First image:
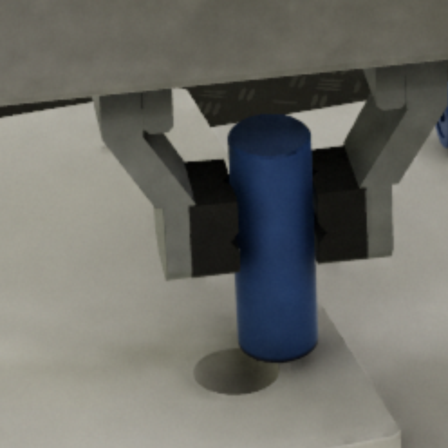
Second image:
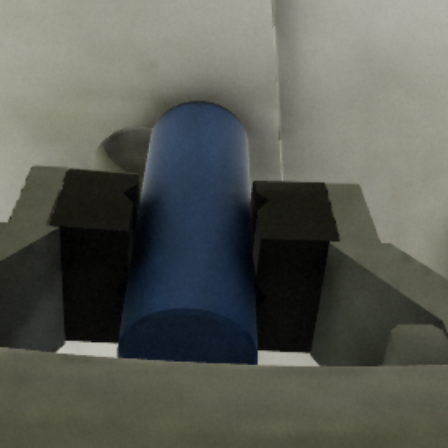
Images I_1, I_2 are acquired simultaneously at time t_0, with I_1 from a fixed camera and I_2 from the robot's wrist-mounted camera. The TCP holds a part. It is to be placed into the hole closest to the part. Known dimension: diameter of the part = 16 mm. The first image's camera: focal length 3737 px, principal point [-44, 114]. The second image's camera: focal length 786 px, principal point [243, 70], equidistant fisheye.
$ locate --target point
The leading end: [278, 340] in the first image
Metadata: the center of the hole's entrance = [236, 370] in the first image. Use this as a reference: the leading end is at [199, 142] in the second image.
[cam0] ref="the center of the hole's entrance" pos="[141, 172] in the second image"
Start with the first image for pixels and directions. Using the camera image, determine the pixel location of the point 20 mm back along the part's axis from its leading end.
[274, 257]

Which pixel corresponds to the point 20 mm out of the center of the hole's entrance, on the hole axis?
[233, 283]

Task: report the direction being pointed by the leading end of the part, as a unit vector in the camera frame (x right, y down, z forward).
[0.08, 0.84, 0.53]

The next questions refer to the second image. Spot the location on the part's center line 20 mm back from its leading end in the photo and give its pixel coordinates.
[195, 214]

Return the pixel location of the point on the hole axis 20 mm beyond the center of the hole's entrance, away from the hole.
[131, 238]

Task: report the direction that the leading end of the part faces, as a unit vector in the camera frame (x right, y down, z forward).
[-0.02, -0.43, 0.90]

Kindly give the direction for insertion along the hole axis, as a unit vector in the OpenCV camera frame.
[-0.05, -0.37, 0.93]

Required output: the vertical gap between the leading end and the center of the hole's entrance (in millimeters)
2

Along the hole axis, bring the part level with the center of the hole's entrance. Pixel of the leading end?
[199, 138]

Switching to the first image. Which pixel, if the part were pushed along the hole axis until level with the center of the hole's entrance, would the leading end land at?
[278, 347]

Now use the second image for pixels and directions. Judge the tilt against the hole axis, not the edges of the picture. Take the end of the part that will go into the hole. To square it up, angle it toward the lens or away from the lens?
Away from the lens

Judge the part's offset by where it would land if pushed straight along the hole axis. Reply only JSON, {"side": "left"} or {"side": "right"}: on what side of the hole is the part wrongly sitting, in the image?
{"side": "right"}

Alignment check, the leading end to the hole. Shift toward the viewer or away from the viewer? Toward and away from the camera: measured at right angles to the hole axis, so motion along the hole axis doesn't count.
away

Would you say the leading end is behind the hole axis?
no

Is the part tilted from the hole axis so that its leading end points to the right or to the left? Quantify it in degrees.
1° right

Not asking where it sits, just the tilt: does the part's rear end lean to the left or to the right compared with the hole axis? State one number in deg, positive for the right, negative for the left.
-1

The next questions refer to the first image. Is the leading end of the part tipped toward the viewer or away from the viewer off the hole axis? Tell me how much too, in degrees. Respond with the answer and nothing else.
4° away

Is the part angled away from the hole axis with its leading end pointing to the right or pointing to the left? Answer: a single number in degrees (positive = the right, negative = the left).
1
